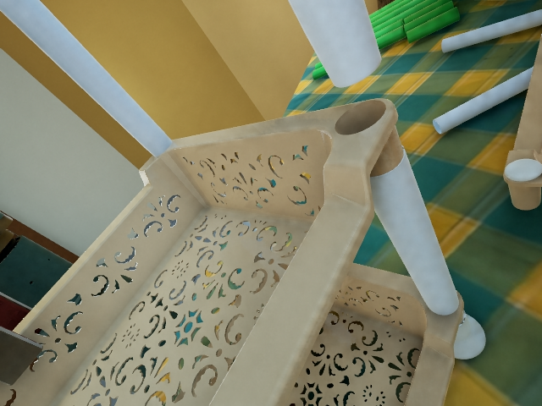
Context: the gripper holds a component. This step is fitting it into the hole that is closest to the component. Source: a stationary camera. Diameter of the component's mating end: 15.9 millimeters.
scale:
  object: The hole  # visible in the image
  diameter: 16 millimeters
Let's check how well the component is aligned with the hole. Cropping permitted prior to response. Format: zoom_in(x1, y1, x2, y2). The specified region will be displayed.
zoom_in(260, 0, 490, 230)
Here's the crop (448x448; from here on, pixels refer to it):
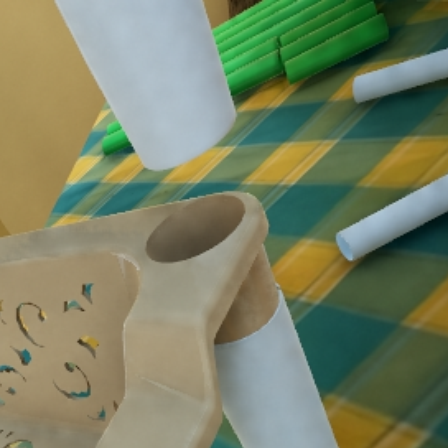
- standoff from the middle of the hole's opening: 10 mm
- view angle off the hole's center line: 61 deg
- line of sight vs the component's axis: 69 deg
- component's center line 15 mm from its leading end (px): (148, 47)
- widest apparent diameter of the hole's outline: 109 px
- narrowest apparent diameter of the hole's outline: 50 px
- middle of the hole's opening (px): (193, 228)
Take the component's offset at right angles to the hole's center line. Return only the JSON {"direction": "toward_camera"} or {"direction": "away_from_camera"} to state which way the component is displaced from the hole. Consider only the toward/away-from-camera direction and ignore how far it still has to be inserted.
{"direction": "away_from_camera"}
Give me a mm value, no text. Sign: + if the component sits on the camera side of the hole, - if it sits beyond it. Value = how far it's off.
-7
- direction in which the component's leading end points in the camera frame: [0.54, 0.64, 0.54]
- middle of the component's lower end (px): (188, 140)
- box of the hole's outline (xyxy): [145, 195, 245, 263]
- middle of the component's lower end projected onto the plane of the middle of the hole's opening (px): (211, 194)
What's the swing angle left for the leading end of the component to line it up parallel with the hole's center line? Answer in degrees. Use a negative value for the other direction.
0
